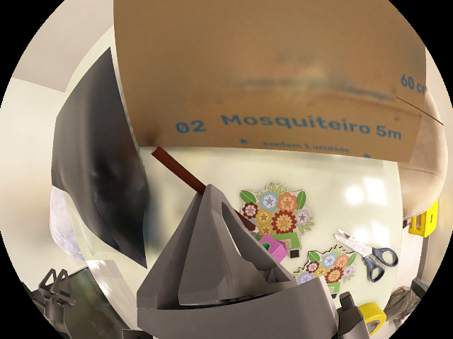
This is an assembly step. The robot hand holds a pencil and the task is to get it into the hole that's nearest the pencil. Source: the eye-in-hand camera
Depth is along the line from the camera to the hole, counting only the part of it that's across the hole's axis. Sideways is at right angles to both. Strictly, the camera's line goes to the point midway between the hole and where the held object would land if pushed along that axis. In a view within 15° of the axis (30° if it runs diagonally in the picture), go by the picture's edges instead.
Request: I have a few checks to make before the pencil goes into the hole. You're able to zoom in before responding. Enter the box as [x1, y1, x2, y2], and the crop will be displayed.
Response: [200, 180, 300, 280]
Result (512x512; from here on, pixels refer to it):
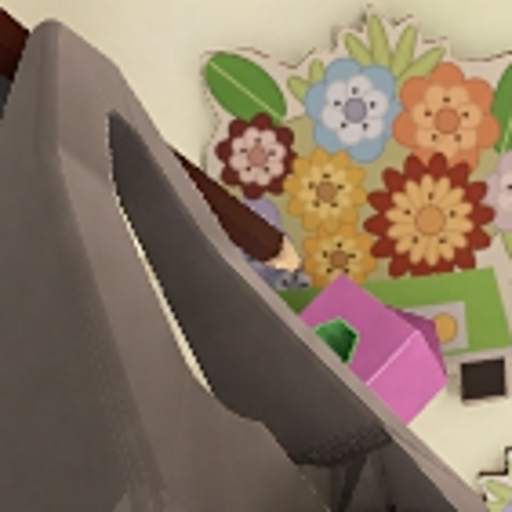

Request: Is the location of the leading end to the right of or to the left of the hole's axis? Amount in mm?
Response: right, 5.0 mm

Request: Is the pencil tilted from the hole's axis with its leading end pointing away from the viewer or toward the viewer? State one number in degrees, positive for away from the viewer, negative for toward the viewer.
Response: 2

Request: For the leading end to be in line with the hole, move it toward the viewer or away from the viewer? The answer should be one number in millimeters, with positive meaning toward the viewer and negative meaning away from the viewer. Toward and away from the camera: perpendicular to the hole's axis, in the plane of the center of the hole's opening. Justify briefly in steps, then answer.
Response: Leading end at (304, 271), hole at (329, 345)
Gap along the axis ≈ 22.0 mm
Pushed straight in, it lands at (340, 320)
Its miss has a component of 14.2 px away from the viewer
Scale that way ≈ 3.96 px/mm
Offset = 14.2 / 3.96 = 3.6 mm
Answer: 3.6

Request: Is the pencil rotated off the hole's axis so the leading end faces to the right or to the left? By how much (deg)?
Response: right, 10°

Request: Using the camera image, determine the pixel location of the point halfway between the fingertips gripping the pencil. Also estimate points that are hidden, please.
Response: (48, 60)

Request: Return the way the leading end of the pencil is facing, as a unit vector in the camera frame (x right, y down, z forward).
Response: [0.60, 0.61, 0.52]

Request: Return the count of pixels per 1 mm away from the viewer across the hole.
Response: 4.0

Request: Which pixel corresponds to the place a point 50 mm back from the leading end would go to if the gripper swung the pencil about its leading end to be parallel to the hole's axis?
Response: (188, 109)

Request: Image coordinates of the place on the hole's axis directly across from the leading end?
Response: (292, 299)
